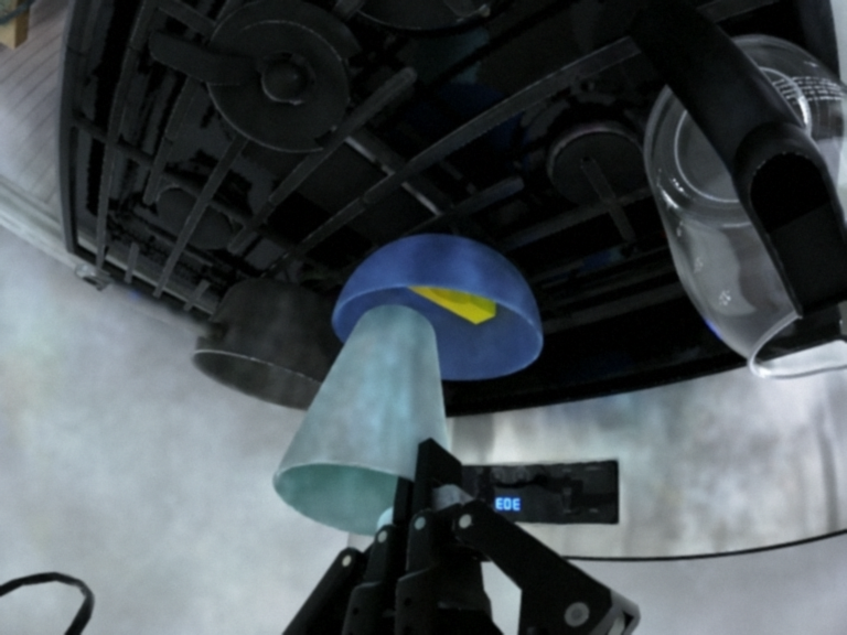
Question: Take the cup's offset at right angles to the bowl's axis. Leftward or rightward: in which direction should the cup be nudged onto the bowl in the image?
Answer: Rightward
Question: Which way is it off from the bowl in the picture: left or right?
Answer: Left
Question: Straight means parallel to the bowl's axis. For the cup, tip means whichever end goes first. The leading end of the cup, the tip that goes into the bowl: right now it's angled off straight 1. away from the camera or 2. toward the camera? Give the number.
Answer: 1
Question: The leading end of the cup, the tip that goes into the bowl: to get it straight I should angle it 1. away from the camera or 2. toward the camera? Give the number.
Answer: 2
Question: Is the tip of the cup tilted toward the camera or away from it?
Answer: away
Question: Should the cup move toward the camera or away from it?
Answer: away
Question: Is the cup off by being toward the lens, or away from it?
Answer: Toward the lens, 35 mm.
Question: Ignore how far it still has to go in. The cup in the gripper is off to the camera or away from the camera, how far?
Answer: To the camera, 35 mm.
